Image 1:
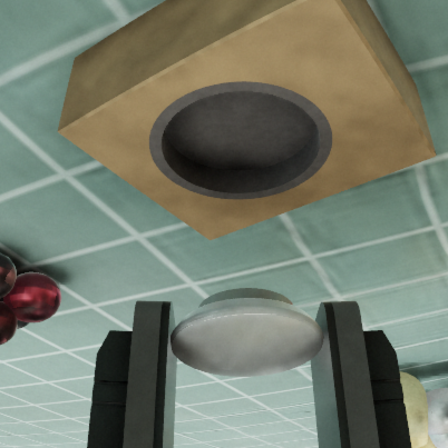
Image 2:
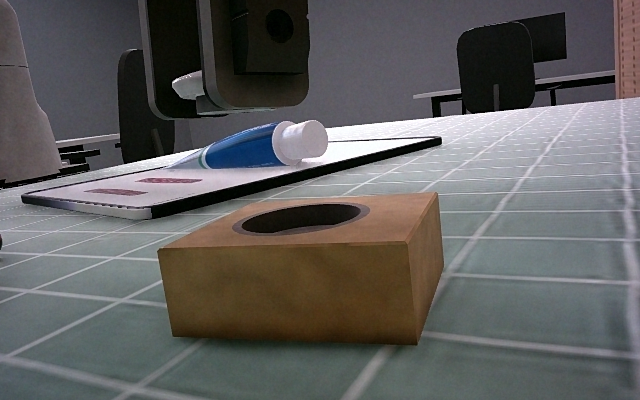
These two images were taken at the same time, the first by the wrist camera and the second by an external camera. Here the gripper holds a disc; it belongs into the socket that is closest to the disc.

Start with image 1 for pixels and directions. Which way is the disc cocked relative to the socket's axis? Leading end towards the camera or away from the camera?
away
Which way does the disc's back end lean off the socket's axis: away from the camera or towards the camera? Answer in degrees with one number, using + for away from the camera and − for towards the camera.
-5
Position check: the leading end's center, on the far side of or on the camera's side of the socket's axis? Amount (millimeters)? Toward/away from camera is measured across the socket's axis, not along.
far side, 14.8 mm
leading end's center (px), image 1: (245, 312)
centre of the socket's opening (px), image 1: (240, 147)
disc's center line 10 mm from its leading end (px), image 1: (247, 358)
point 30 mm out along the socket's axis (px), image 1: (245, 279)
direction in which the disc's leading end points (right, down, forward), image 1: [-0.04, -0.79, 0.61]
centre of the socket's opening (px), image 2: (301, 217)
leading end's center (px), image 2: (237, 111)
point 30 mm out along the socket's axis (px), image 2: (286, 105)
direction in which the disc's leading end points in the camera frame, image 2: [0.06, 0.99, 0.12]
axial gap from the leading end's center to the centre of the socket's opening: 29.9 mm
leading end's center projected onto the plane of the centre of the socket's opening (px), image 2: (254, 230)
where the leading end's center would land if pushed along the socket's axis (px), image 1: (241, 189)
